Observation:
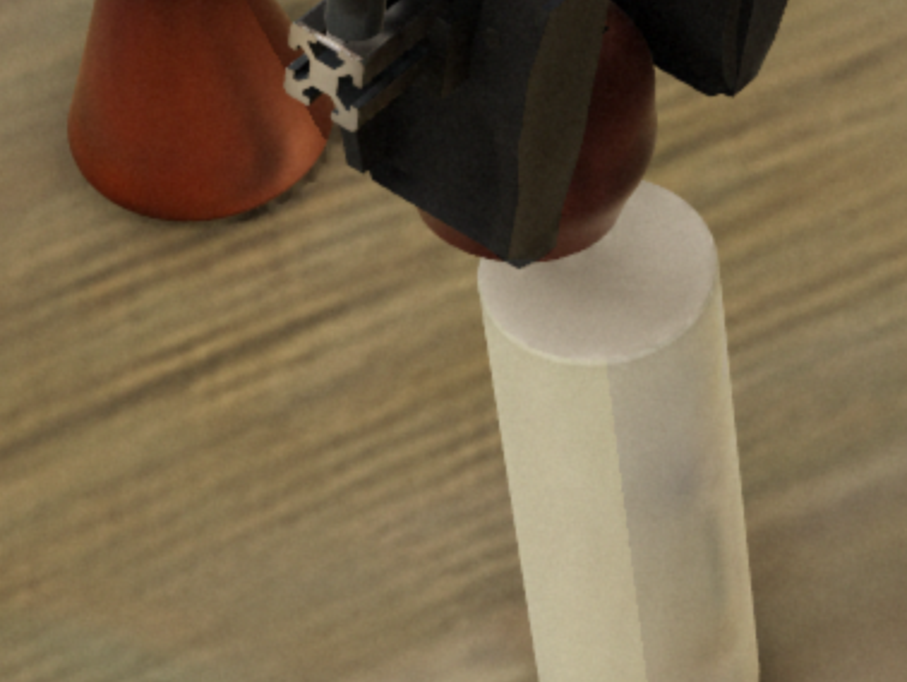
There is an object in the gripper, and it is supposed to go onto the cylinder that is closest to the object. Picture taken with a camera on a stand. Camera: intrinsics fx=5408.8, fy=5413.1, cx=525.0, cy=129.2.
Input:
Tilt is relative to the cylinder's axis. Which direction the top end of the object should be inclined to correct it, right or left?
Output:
It should be inclined to the left.
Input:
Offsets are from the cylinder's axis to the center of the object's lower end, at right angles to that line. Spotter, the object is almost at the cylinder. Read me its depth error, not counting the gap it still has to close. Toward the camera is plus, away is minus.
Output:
-2 mm
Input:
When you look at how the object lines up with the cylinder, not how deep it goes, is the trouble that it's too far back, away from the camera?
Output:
Yes
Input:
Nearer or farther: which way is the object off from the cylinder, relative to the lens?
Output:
Farther
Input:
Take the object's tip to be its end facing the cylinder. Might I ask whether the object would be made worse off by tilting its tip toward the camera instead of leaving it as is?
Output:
Yes
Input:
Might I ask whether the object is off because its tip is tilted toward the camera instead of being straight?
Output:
Yes
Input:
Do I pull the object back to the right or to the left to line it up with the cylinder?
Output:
right
